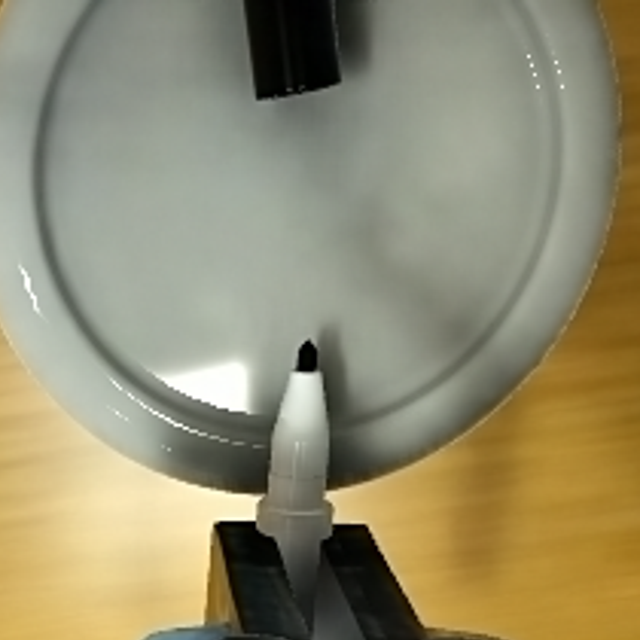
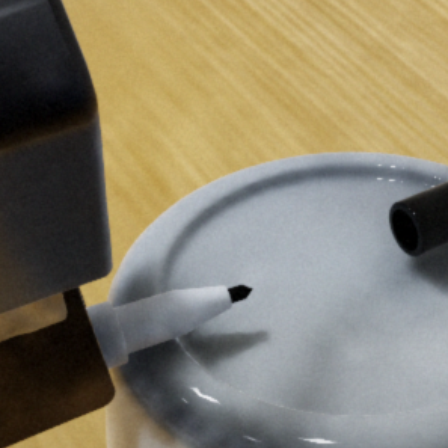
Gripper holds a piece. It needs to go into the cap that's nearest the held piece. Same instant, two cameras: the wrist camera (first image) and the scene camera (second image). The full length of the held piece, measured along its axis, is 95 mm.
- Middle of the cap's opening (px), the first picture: [298, 93]
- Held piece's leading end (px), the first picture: [308, 338]
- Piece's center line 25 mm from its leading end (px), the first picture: [293, 532]
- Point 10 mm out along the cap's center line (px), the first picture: [309, 183]
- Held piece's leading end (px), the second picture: [252, 288]
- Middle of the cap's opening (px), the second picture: [405, 230]
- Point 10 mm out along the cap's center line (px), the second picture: [355, 251]
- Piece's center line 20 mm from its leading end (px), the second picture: [125, 329]
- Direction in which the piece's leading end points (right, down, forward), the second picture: [0.87, -0.26, 0.41]
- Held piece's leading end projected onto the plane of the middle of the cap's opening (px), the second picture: [397, 227]
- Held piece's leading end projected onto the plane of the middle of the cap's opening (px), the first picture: [278, 97]

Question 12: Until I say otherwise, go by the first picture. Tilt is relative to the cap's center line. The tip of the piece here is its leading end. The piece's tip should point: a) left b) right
a

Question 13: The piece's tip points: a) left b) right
b

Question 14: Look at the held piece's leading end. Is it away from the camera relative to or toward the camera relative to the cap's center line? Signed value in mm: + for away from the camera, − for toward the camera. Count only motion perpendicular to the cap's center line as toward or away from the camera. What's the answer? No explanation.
0.5

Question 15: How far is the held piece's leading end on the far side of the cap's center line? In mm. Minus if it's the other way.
0.5

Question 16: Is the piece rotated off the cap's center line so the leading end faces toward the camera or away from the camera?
Toward

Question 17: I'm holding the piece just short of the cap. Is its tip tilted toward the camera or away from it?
Toward the camera.

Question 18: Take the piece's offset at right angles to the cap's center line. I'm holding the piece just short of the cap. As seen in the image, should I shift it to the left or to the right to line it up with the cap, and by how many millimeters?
To the right, 2.3 mm
